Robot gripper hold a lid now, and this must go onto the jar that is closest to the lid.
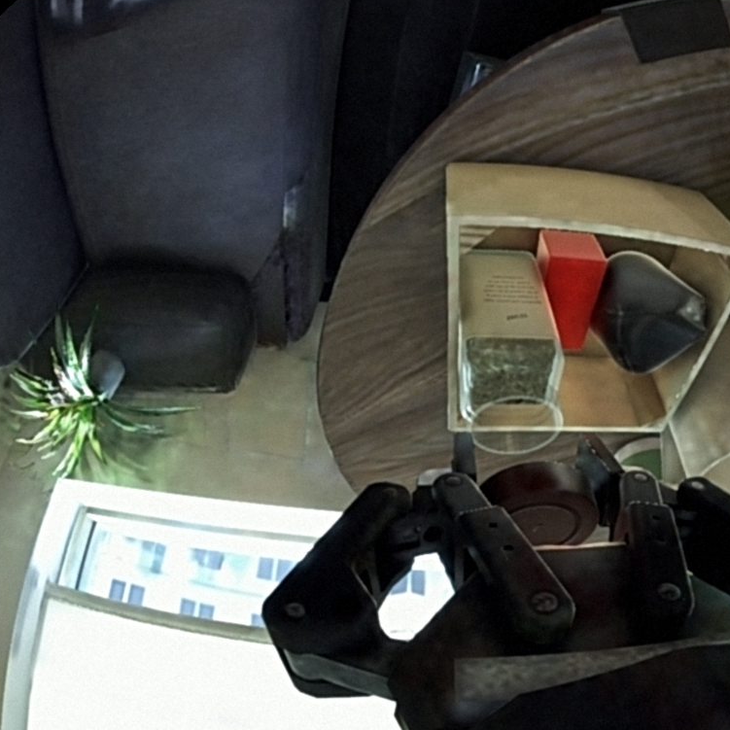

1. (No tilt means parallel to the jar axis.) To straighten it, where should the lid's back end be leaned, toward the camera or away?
It should be leaned away from the camera.
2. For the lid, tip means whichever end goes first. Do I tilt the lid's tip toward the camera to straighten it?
Yes.
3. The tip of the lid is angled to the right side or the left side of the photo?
It is angled to the left side.
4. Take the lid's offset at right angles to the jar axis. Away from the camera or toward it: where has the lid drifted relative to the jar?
Away from it
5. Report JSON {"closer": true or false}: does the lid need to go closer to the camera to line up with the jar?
{"closer": true}
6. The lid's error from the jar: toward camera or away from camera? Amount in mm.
Away from camera, 4 mm.
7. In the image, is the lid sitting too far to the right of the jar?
Yes
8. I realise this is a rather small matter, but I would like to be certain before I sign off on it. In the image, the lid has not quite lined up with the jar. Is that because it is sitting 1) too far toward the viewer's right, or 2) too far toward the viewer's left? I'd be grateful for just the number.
1
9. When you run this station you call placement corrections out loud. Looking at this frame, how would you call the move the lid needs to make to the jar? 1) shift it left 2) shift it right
1
